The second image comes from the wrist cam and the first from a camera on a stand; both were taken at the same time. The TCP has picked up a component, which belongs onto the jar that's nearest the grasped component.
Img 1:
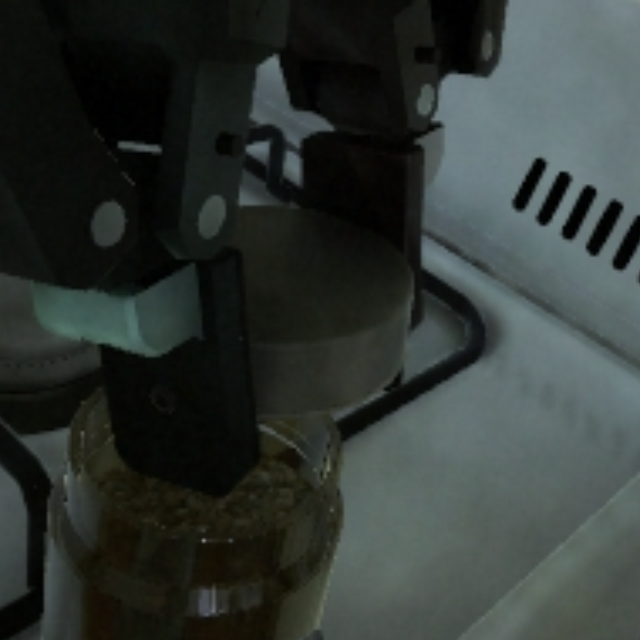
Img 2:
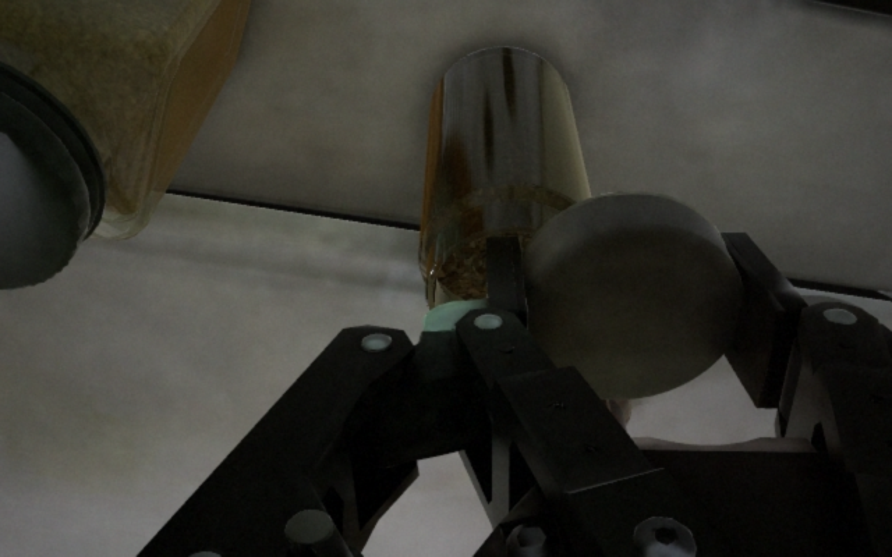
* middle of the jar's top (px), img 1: (211, 438)
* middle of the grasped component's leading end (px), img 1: (271, 336)
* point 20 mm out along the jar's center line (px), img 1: (226, 329)
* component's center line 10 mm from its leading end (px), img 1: (274, 284)
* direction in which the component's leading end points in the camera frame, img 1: [-0.15, 0.88, 0.46]
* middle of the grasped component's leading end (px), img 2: (619, 282)
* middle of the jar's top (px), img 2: (512, 296)
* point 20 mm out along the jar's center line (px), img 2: (516, 362)
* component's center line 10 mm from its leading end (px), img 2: (627, 311)
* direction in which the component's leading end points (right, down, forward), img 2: [0.02, -0.58, 0.82]
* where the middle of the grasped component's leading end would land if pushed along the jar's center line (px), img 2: (617, 273)
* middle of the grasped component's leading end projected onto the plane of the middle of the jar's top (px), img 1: (268, 350)
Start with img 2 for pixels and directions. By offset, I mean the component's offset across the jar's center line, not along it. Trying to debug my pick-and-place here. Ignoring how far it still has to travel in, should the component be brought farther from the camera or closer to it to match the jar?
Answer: Farther
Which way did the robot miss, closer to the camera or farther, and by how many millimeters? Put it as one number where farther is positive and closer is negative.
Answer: -2.2 mm
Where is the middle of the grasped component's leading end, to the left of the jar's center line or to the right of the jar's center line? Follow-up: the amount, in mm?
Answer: 23.4 mm right
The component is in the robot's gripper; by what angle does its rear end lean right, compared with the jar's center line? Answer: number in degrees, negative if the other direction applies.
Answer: 1
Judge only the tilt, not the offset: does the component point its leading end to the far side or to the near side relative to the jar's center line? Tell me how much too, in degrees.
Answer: 6° to the far side
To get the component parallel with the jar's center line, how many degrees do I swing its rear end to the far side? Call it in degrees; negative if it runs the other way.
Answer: 6
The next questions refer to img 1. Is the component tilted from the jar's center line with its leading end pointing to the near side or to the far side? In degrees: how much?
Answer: 3° to the near side
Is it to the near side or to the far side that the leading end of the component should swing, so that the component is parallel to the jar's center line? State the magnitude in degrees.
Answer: 3° to the far side
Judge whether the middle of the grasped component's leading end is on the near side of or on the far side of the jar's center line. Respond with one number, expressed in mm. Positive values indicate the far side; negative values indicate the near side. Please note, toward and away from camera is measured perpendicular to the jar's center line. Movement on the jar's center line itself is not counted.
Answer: 22.6
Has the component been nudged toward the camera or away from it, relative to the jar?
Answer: Away from it
